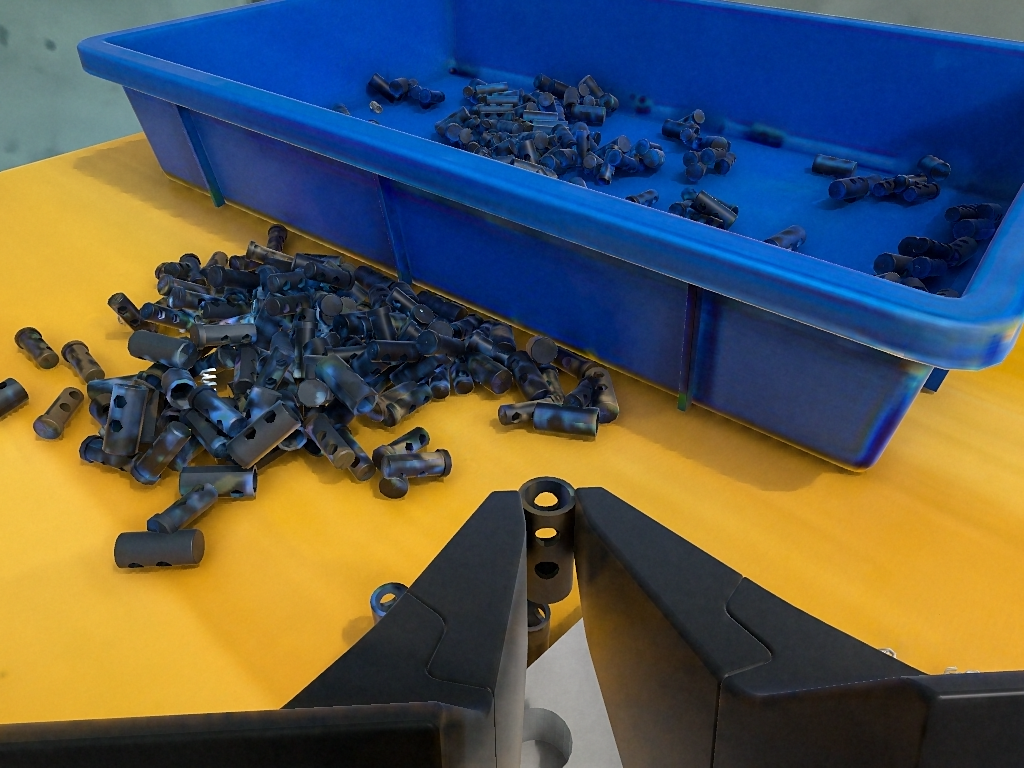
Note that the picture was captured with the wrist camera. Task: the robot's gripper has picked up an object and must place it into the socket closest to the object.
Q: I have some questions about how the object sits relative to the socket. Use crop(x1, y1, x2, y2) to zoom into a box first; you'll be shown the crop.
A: crop(240, 308, 700, 768)
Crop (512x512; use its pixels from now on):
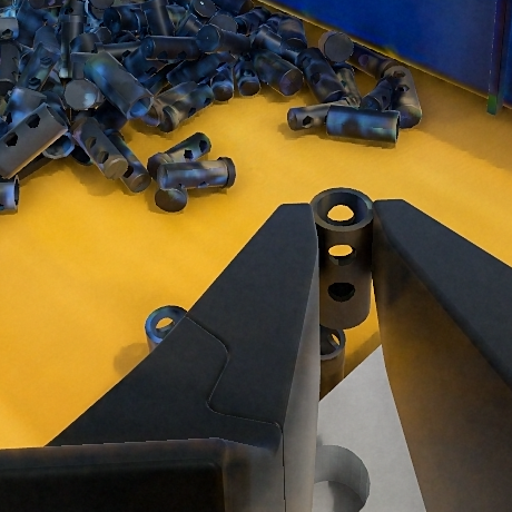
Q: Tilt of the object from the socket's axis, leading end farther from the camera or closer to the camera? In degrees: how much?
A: 6° closer
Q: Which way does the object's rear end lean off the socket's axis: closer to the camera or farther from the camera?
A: Farther
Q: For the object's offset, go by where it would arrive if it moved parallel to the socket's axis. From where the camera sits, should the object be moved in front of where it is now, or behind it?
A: in front
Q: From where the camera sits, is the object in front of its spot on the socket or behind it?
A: behind
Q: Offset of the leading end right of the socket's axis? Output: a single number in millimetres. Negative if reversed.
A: 0.7
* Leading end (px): (339, 307)
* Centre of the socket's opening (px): (330, 482)
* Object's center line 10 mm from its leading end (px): (340, 254)
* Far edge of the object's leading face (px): (340, 285)
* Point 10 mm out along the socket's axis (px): (331, 446)
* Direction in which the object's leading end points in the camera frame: [0.01, 0.84, 0.54]
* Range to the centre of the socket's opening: 13.3 cm
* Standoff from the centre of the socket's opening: 23.0 mm
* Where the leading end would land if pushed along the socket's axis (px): (337, 399)
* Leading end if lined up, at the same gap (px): (332, 392)
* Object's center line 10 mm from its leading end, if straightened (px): (340, 260)
